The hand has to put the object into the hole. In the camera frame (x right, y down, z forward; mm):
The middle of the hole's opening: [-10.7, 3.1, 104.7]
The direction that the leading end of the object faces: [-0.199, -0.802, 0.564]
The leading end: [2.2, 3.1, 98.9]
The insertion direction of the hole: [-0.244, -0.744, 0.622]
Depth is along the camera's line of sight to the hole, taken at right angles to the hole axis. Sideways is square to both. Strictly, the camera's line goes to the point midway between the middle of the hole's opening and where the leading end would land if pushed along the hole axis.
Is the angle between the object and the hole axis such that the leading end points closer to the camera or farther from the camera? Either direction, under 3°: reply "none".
Closer
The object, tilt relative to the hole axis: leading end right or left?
Right
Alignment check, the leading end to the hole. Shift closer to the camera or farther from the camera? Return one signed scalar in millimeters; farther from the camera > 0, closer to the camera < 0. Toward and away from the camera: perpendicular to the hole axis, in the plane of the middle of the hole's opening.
2.8
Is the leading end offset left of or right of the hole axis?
Right
